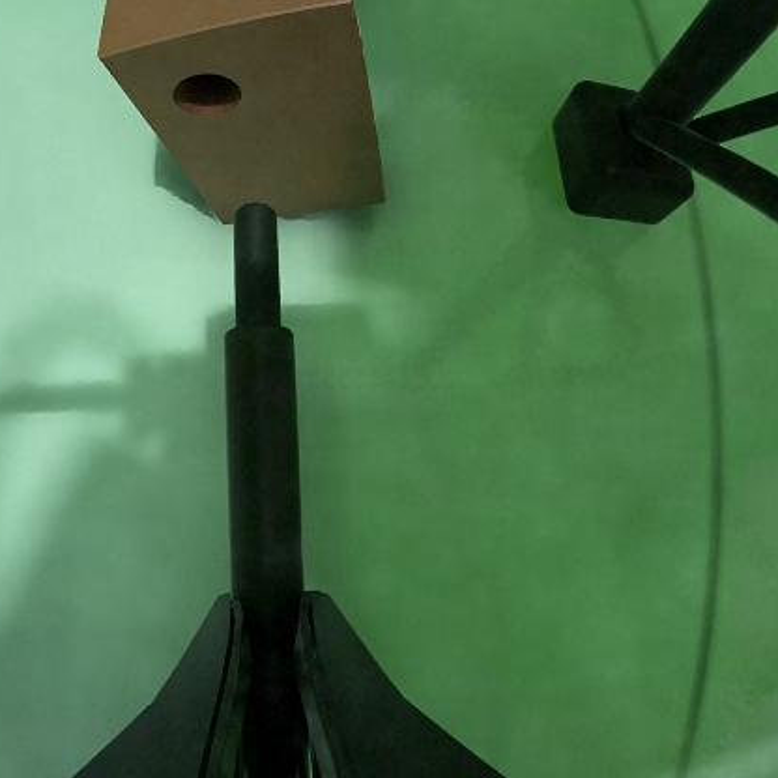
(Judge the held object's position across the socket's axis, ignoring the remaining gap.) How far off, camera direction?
5.9 mm too far from the camera.
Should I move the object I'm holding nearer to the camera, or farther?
I should move it nearer.
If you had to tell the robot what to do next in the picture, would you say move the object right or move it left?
I'd say move it left.
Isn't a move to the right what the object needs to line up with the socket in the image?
No
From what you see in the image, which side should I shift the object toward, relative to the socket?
The left
